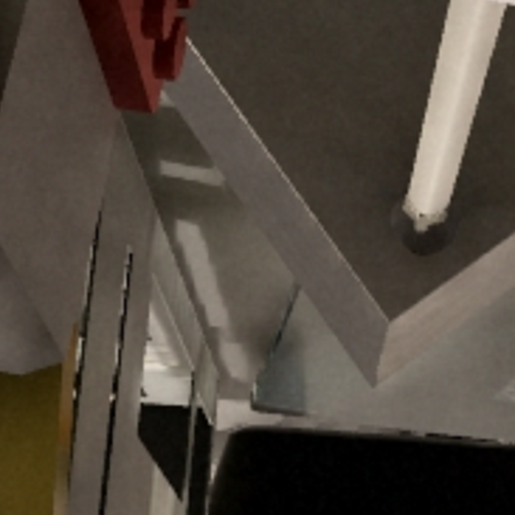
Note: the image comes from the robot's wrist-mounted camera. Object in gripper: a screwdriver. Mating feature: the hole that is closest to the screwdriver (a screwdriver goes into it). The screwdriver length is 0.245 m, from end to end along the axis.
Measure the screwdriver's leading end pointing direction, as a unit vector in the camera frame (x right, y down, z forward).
[0.00, 0.44, 0.90]
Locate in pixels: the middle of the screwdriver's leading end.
[422, 220]
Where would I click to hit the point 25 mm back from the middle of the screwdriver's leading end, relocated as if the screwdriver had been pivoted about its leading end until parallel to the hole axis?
[435, 171]
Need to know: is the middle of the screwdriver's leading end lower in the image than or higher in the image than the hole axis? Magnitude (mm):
0 mm
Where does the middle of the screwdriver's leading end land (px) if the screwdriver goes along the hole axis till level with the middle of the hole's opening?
[422, 221]
